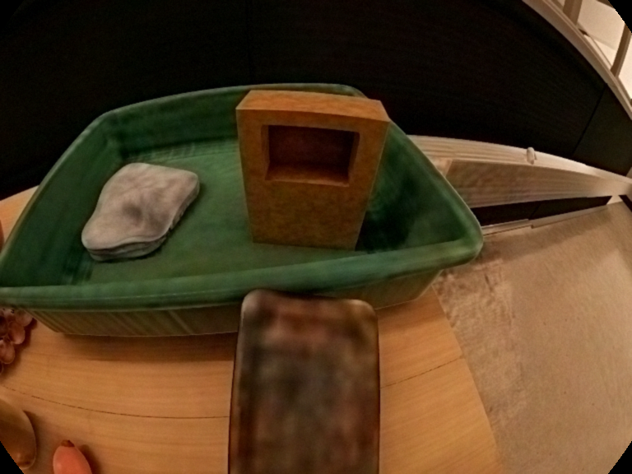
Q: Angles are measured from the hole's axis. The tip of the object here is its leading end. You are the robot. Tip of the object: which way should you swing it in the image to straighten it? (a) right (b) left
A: a

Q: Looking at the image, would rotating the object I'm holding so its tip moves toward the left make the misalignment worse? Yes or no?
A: Yes

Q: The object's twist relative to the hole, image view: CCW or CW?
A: CW

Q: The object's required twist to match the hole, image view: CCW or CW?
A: CCW

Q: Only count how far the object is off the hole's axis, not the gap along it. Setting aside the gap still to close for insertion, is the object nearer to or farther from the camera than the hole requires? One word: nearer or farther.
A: farther

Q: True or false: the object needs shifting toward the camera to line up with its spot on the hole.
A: True

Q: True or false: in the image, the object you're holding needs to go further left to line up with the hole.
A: True

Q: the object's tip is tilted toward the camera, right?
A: yes

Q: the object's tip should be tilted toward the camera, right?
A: no
